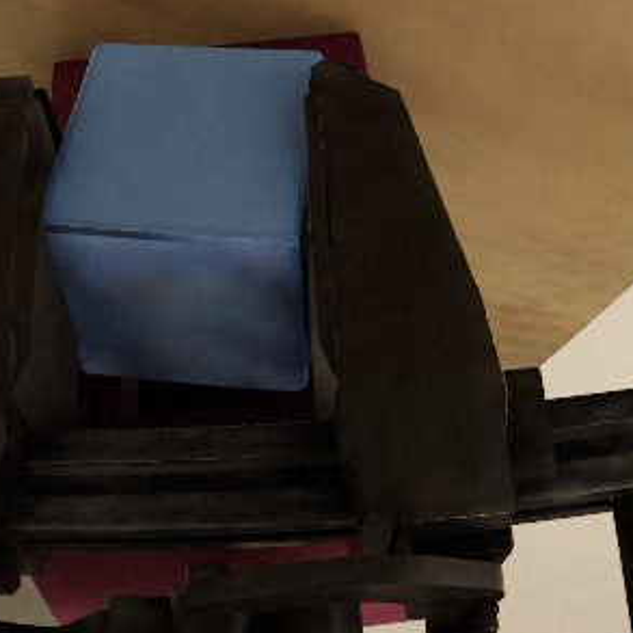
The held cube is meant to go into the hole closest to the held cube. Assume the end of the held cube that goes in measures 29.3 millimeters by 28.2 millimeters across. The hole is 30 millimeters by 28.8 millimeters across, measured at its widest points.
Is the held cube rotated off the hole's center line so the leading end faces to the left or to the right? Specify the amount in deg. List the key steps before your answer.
Leading end at (210, 291)
20 mm back along its center line: (192, 189)
If it were straight, that would be at (194, 187)
The difference has a component of 1.8 px to the left
At about 8.65 px/mm, that's 1.8 / 8.65 = 0.2 mm
Its rear end leans asin(0.2 / 20) = 1° that way, so its leading end points to the right
Answer: 1° right
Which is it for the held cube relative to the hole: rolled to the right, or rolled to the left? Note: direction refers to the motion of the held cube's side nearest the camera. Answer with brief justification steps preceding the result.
Across its leading end, its midline runs from (105, 284) to (318, 298)
Matched to the hole, that would run from (102, 301) to (318, 280)
So it's rolled about 12° to the left
Answer: left
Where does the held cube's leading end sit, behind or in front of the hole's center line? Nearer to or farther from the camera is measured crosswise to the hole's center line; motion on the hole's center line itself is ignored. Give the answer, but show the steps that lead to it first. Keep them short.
Leading end at (210, 291), hole at (231, 311)
Gap along the axis ≈ 3.5 mm
Pushed straight in, it lands at (212, 307)
Its miss has a component of 6.4 px away from the viewer
Scale that way ≈ 6.07 px/mm
Offset = 6.4 / 6.07 = 1.1 mm
Answer: behind
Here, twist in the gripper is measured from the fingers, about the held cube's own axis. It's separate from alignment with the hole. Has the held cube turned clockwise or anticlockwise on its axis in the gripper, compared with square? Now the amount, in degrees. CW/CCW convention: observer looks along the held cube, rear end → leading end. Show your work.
Across its leading end, its midline runs from (105, 284) to (318, 298)
Square in the fingers, that would run from (102, 298) to (318, 283)
So it's rolled about 10° clockwise
Answer: 10° clockwise
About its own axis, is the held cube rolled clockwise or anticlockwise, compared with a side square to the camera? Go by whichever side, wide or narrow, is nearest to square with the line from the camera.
clockwise
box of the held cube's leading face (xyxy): [80, 201, 328, 395]
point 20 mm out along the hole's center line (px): (218, 211)
